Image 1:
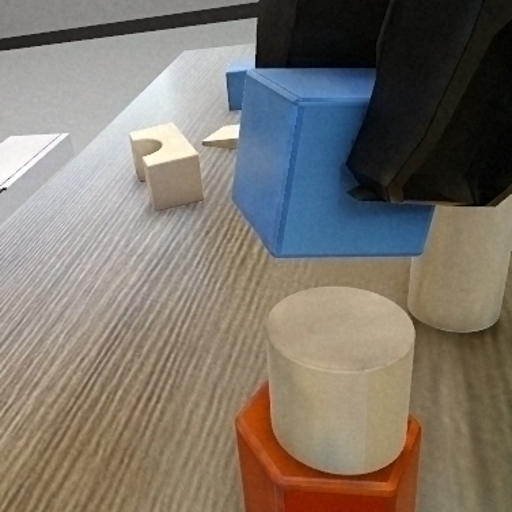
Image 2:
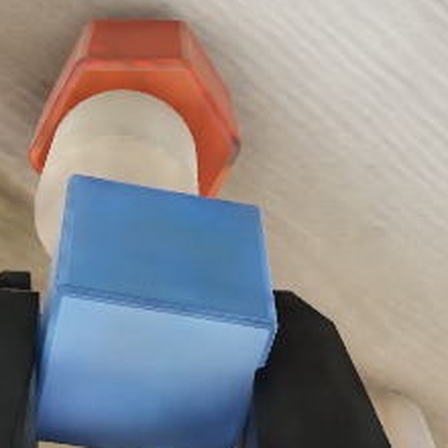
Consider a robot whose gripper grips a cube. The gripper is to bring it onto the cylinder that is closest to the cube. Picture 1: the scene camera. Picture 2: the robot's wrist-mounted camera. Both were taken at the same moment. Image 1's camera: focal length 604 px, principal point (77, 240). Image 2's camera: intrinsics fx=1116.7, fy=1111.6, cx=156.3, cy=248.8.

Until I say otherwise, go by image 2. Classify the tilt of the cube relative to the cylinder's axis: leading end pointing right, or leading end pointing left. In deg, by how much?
Left, 1 deg
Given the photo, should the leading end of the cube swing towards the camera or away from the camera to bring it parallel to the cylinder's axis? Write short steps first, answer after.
Leading end at (148, 261)
20 mm back along its center line: (147, 343)
If it were straight, that would be at (147, 318)
The difference has a component of 27.2 px away from the camera
At about 6.32 px/mm, that's 27.2 / 6.32 = 4.3 mm
Its tail end leans asin(4.3 / 20) = 12° that way, so its leading end points towards the camera
Answer: Away
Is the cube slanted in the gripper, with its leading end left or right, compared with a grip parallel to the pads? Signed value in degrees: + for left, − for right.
0
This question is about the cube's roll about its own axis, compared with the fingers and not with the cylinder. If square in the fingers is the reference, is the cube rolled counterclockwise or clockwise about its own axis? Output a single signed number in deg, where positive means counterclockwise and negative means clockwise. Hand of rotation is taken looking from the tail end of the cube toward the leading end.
-9
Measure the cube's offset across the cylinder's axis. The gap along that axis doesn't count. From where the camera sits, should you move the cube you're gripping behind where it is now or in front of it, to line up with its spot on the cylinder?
Behind
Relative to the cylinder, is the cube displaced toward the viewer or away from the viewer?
Toward the viewer
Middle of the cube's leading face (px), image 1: (316, 226)
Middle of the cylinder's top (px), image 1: (336, 323)
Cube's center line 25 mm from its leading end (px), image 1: (339, 102)
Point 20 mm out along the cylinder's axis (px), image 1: (336, 242)
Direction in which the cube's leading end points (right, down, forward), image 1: [0.00, 0.90, 0.43]
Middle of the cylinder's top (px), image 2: (116, 215)
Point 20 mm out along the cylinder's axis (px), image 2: (112, 260)
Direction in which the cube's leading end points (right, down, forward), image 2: [0.00, -0.58, 0.81]
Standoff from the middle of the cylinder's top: 21.2 mm
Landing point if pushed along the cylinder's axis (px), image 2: (149, 212)
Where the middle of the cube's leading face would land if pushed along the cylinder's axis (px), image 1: (318, 310)
